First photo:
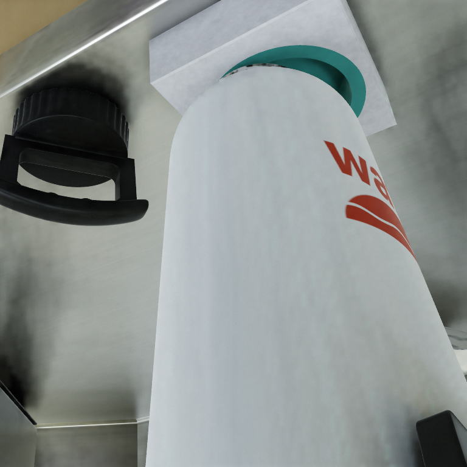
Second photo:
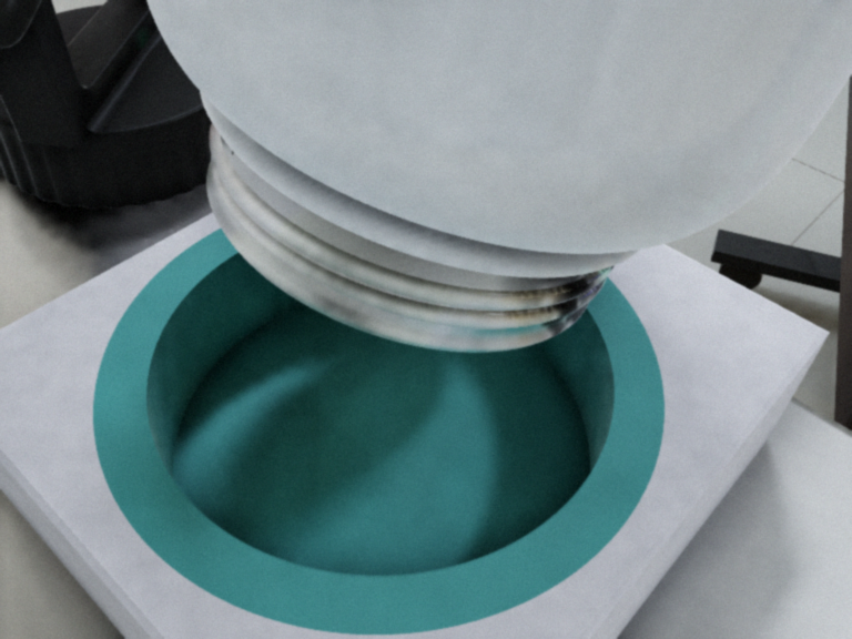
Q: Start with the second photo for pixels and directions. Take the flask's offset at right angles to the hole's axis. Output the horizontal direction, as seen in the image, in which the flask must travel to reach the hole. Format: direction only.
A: left
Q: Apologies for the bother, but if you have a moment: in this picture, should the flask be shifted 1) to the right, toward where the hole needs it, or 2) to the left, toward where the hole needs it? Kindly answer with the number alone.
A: 2
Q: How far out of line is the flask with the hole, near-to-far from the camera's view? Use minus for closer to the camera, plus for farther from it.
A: +17.5 mm
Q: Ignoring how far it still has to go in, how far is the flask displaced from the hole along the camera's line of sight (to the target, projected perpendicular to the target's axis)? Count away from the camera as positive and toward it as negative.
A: +17.5 mm
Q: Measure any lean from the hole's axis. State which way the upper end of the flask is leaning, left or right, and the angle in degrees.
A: Right, 15.7 degrees
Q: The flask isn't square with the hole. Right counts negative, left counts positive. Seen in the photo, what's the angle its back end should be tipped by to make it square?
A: 15.7°
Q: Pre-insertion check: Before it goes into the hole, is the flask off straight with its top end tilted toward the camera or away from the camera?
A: Its top end is tilted 8.0° away from the camera.
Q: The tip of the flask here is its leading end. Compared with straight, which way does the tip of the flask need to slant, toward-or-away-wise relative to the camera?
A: Away from the camera
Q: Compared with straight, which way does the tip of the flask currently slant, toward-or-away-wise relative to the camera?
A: Toward the camera
